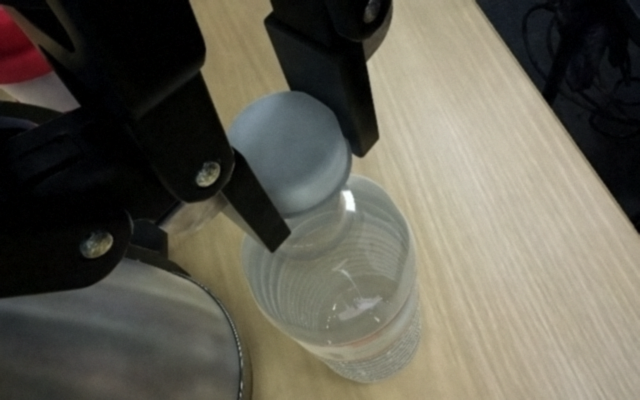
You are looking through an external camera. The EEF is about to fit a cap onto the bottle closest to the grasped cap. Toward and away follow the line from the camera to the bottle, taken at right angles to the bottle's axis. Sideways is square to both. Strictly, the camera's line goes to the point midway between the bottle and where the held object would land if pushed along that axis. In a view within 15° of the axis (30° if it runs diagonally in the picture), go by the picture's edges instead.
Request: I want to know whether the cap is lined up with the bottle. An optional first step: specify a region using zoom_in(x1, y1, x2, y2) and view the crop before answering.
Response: zoom_in(180, 110, 420, 350)
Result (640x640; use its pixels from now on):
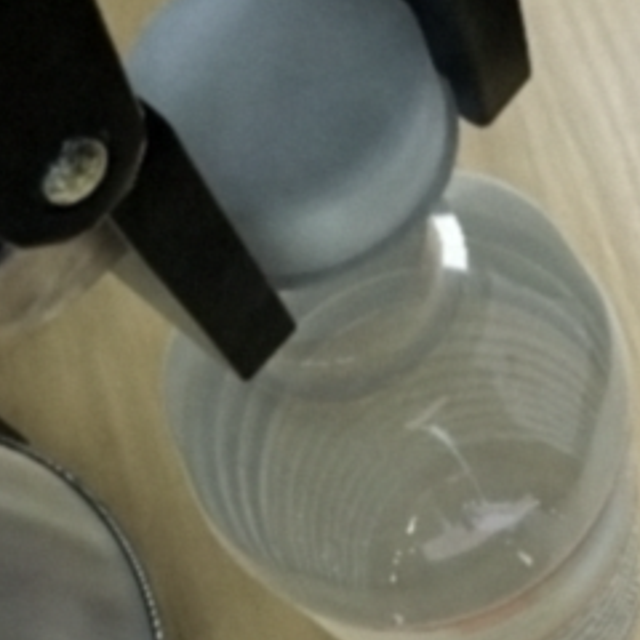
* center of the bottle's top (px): (326, 258)
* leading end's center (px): (301, 145)
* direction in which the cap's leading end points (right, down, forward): [0.20, 0.44, 0.88]
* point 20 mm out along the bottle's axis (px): (280, 173)
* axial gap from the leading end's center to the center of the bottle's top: 28.2 mm
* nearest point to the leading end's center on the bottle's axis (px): (258, 131)
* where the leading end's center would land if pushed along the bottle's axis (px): (363, 271)
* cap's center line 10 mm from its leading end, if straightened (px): (272, 87)
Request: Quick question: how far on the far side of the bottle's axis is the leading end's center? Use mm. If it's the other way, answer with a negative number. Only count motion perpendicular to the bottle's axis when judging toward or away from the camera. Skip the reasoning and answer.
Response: -3.6
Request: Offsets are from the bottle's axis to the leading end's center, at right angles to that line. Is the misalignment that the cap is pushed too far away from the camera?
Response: No
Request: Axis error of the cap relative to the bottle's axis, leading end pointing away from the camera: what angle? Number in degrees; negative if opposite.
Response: -1
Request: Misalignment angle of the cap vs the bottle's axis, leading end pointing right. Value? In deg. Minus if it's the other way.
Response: 0
